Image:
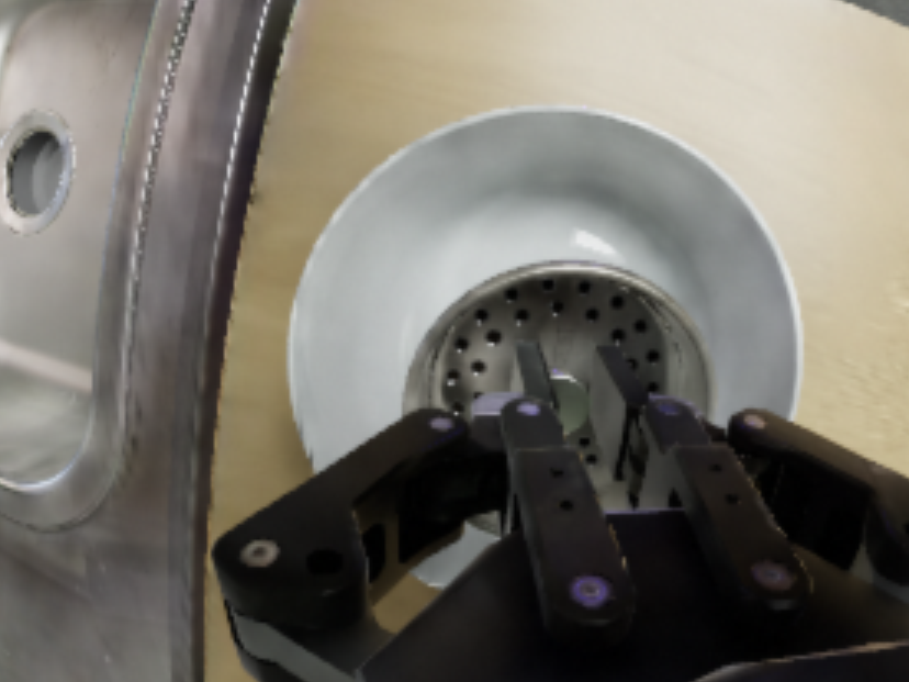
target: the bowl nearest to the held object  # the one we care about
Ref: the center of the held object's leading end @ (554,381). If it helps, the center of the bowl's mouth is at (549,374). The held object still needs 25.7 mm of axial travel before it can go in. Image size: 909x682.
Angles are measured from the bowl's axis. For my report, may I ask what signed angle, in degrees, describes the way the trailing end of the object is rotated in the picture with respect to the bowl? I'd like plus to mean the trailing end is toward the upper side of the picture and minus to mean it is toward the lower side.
-14°
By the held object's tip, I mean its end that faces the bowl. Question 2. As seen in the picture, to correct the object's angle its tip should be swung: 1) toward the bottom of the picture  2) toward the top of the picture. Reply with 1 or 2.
1
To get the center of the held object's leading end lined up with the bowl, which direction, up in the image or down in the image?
down
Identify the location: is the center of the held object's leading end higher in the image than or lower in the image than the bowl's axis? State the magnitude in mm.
higher, 3.0 mm
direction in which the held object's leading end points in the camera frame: [0.04, -0.33, 0.94]
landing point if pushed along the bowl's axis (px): (551,365)
